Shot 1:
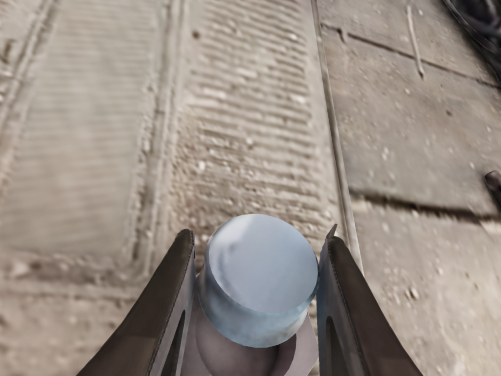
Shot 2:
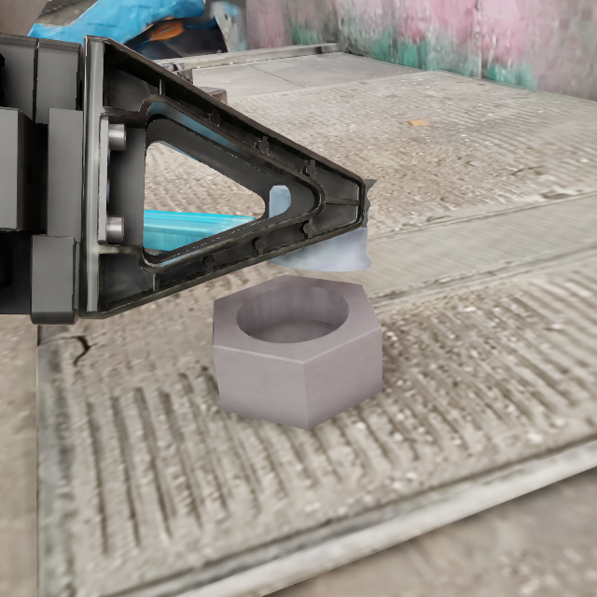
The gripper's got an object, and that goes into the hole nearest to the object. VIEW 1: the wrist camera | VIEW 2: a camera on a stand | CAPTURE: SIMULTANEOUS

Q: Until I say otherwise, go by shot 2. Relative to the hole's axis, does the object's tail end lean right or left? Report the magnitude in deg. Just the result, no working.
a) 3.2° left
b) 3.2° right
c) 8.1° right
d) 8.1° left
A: c

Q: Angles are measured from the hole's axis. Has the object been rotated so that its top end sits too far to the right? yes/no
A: yes

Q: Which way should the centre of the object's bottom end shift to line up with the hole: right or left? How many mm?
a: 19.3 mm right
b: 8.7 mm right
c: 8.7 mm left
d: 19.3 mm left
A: c

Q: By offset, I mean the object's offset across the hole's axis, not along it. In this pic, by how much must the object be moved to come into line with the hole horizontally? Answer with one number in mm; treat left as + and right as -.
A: +8.7 mm

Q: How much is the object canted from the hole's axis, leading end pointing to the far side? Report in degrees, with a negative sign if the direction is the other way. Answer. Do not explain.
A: -14.3

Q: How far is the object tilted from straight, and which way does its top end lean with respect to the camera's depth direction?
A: 14.3 degrees, top end away from the camera

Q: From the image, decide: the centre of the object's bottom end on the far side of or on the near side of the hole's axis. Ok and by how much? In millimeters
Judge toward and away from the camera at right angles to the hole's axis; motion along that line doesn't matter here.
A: Far side, 6.7 mm

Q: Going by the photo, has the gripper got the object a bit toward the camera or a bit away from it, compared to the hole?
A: A bit away from the camera, 6.7 mm.
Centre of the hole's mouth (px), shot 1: [248, 331]
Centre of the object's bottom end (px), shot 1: [253, 290]
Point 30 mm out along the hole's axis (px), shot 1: [291, 320]
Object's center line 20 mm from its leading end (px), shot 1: [268, 259]
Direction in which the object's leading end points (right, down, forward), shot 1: [-0.19, 0.63, 0.76]
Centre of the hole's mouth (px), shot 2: [292, 312]
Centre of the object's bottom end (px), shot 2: [317, 260]
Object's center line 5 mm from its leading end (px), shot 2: [319, 244]
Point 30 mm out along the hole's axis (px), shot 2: [285, 219]
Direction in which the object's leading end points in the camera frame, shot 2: [-0.07, 0.97, 0.23]
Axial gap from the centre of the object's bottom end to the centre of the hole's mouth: 13.6 mm
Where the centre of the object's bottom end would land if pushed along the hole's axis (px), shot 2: [319, 300]
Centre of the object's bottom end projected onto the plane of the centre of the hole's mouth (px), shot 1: [237, 297]

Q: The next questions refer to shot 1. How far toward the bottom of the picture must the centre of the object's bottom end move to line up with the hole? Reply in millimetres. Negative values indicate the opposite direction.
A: 11.0

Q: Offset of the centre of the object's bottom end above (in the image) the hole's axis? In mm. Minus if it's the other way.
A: 11.0
